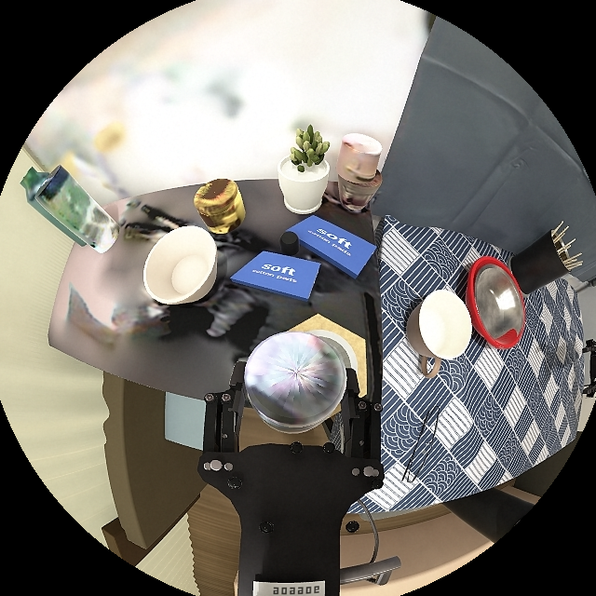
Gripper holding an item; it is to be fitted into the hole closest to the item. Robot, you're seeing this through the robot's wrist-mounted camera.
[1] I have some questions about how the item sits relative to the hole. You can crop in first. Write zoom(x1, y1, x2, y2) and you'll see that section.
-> zoom(230, 330, 450, 550)
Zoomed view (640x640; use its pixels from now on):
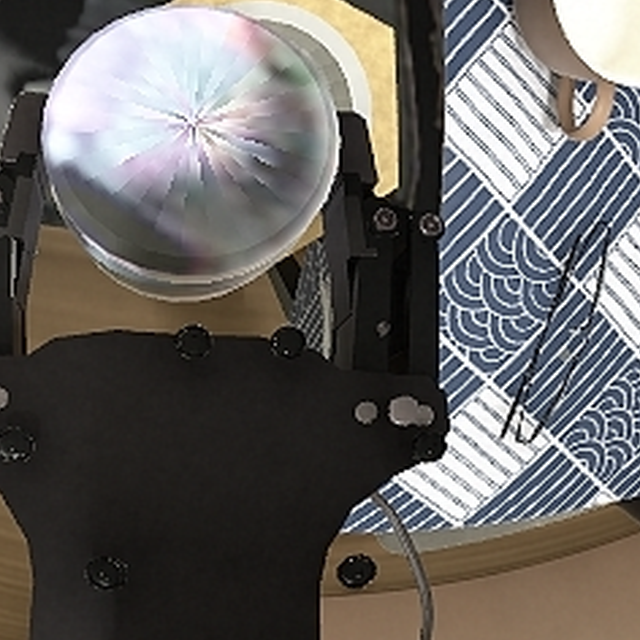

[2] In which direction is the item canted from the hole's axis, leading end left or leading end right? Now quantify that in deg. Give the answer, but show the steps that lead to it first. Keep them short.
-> Leading end at (182, 192)
30 mm back along its center line: (188, 155)
If it were straight, that would be at (177, 209)
The difference has a component of 9.8 px right
At about 4.57 px/mm, that's 9.8 / 4.57 = 2.1 mm
Its tail end leans asin(2.1 / 30) = 4° that way, so its leading end points left
=> 4° left

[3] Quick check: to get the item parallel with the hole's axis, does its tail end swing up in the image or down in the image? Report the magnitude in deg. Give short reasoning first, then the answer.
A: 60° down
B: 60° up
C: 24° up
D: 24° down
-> Leading end at (182, 192)
30 mm back along its center line: (188, 155)
If it were straight, that would be at (177, 209)
The difference has a component of 52.7 px up in the image
At about 4.38 px/mm, that's 52.7 / 4.38 = 12.0 mm
Its tail end leans asin(12.0 / 30) = 24° that way, so its leading end points down in the image
=> D

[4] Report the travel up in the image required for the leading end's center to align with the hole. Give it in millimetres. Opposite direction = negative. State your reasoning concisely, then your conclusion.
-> Leading end at (182, 192), hole at (258, 113)
Gap along the axis ≈ 37.5 mm
Pushed straight in, it lands at (185, 176)
Its miss has a component of 62.9 px down in the image
Scale that way ≈ 3.02 px/mm
Offset = 62.9 / 3.02 = 20.8 mm
=> +20.8

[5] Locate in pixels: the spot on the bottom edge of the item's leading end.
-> (184, 301)

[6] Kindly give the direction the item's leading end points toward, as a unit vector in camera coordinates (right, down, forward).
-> [-0.07, 0.67, 0.74]
